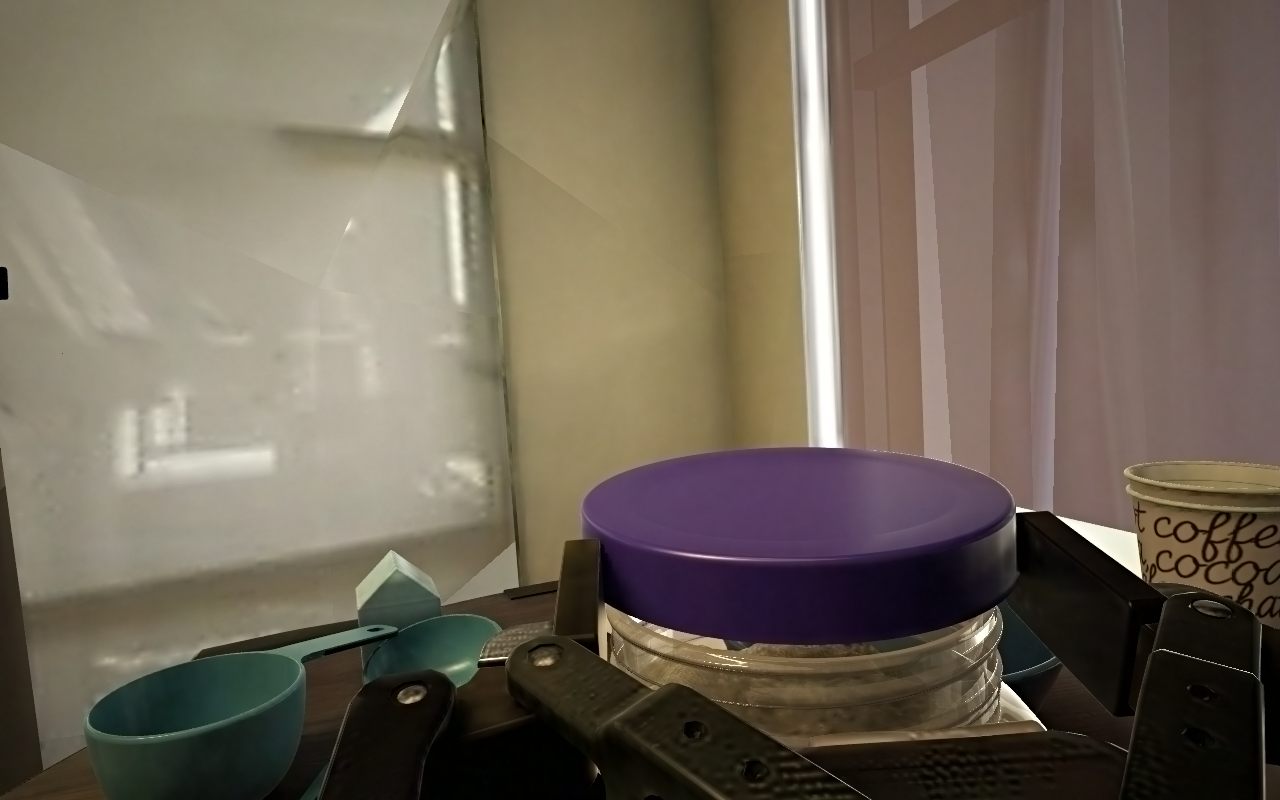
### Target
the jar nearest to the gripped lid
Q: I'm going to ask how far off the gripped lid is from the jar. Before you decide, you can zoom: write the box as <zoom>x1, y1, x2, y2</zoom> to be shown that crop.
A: <zoom>530, 90, 1240, 800</zoom>
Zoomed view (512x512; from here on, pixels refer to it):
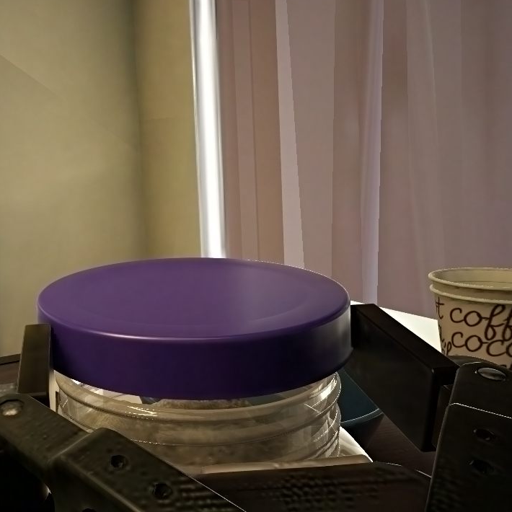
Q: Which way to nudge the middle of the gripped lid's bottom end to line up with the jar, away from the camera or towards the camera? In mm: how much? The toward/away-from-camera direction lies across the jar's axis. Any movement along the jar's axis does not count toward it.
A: away, 1.3 mm
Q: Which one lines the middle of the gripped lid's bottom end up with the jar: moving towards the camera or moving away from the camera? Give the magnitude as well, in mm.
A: away, 1.3 mm
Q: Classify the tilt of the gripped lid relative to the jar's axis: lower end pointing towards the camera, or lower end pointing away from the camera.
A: away
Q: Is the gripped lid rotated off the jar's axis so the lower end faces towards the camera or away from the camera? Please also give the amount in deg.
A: away, 4°
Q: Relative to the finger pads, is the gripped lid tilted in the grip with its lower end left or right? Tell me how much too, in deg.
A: 0°
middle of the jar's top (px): (191, 355)
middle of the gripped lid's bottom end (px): (186, 332)
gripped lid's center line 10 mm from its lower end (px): (185, 301)
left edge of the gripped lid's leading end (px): (41, 332)
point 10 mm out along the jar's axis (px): (190, 324)
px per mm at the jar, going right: 3.2
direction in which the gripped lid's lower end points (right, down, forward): [0.06, 0.99, 0.14]
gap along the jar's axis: 7.8 mm
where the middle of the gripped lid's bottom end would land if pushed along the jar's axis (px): (187, 356)
